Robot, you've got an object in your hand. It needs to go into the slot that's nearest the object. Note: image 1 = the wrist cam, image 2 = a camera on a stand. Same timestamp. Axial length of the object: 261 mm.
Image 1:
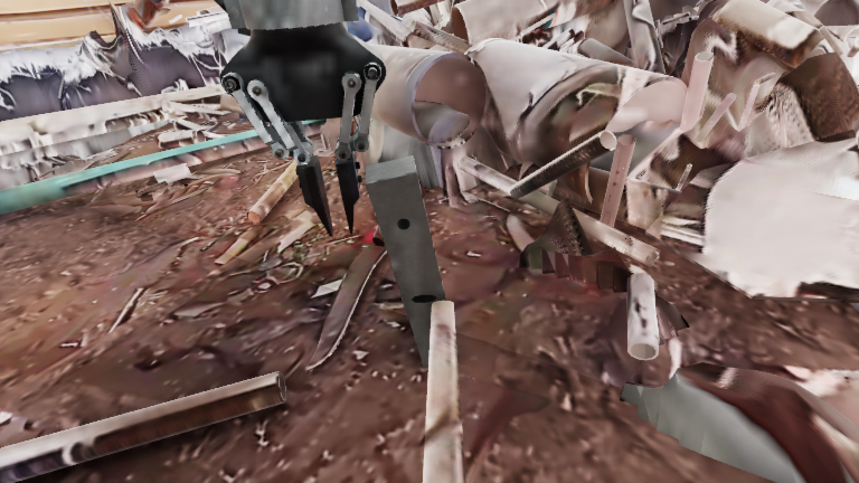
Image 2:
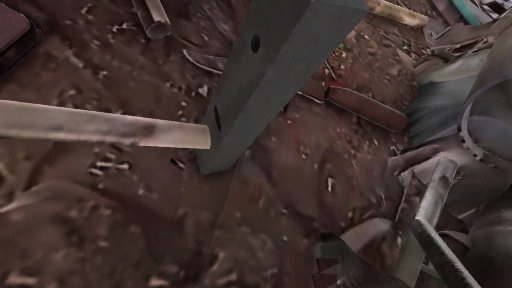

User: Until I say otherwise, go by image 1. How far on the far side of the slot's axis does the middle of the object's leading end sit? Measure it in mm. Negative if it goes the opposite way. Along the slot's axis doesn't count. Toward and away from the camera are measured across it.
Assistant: -1
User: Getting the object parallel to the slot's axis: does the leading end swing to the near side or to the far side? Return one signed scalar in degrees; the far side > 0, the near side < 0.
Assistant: -17
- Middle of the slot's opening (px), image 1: [424, 298]
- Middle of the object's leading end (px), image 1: [442, 303]
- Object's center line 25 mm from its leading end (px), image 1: [442, 322]
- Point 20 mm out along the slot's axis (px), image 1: [427, 320]
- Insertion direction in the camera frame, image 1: [-0.11, -0.55, 0.83]
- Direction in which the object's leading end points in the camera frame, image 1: [0.03, -0.30, 0.95]
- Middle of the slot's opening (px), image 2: [217, 118]
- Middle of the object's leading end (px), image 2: [208, 137]
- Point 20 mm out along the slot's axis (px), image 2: [183, 121]
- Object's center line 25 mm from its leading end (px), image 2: [163, 133]
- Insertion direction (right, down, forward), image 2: [0.87, -0.14, 0.47]
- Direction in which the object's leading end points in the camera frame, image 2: [0.74, 0.06, 0.67]
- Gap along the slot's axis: 9 mm
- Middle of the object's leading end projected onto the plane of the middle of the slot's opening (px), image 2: [222, 135]
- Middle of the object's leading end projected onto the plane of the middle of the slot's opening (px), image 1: [440, 294]
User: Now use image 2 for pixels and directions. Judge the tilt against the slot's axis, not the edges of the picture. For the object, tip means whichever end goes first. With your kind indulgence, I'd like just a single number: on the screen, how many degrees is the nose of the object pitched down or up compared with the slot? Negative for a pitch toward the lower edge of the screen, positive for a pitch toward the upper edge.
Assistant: -12°
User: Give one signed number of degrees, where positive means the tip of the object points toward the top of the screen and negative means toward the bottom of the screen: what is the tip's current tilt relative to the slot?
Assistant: -12
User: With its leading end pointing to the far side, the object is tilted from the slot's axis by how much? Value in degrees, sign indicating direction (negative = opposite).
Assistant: 14
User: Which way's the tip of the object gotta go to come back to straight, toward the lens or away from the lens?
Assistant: Toward
